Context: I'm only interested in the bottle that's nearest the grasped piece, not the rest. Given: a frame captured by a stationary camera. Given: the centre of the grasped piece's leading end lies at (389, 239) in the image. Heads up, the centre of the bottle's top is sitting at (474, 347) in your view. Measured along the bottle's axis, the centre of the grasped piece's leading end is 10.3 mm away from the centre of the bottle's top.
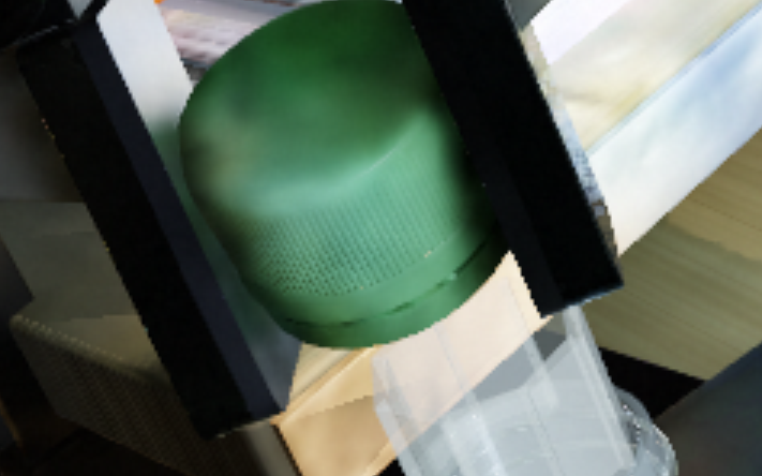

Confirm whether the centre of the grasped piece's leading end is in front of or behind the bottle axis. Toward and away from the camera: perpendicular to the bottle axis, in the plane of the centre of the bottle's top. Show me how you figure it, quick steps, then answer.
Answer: Lower end at (389, 239), bottle at (474, 347)
Gap along the axis ≈ 10.3 mm
Pushed straight on, it lands at (429, 330)
Its miss has a component of 34.1 px away from the viewer
Scale that way ≈ 5.95 px/mm
Offset = 34.1 / 5.95 = 5.7 mm
So: behind

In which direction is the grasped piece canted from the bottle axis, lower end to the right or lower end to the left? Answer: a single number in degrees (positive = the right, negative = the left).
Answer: 5

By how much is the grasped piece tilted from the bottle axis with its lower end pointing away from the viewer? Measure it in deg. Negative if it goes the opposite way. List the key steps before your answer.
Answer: If it were straight, the grasped piece would be seen about 61° from end-on
It's seen about 48° from end-on
Its upper end leans 61 - 48 = 13° toward the viewer, so its lower end points away from the viewer
So: 13

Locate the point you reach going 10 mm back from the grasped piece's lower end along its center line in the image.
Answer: (345, 163)

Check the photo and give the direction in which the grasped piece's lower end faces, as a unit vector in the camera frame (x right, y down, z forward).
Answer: [0.35, 0.68, 0.64]

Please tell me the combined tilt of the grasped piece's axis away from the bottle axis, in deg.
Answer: 13
